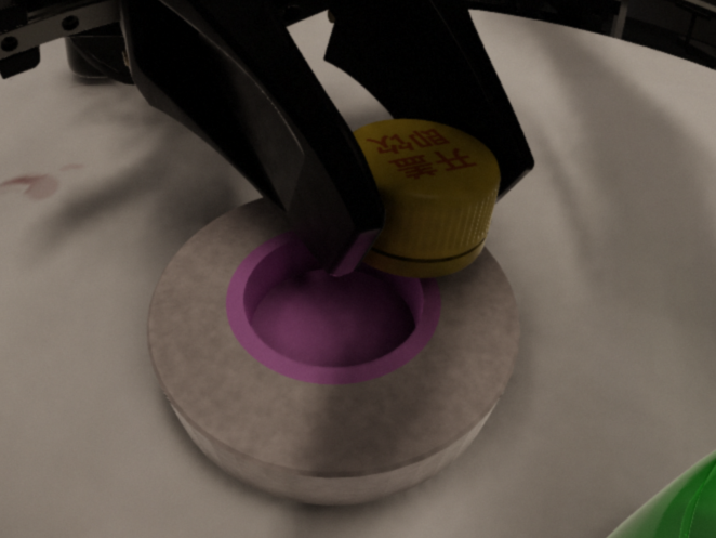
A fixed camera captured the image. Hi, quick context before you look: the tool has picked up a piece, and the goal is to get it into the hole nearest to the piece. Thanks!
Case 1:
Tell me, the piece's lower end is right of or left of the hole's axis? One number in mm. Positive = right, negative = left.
14
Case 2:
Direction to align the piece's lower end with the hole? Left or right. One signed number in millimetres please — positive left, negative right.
14
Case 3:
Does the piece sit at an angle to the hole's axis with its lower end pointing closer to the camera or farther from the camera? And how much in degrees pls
0 deg
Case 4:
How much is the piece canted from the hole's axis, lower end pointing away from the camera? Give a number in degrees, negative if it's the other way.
0
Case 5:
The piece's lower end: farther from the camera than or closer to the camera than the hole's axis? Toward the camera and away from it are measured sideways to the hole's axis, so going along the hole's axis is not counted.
Farther
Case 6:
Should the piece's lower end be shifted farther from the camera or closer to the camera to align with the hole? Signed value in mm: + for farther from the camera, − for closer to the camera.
-17
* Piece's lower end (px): (410, 223)
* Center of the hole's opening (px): (333, 291)
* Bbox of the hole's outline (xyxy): [243, 233, 423, 367]
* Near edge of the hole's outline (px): (320, 366)
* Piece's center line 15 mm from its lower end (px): (420, 160)
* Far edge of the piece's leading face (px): (410, 182)
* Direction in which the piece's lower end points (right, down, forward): [0.00, 0.74, 0.67]
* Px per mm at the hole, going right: 5.5
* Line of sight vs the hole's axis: 43 deg
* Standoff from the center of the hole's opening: 4 mm
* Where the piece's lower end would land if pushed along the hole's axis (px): (408, 237)
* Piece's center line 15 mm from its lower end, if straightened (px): (419, 159)
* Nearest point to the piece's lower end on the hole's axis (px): (333, 277)
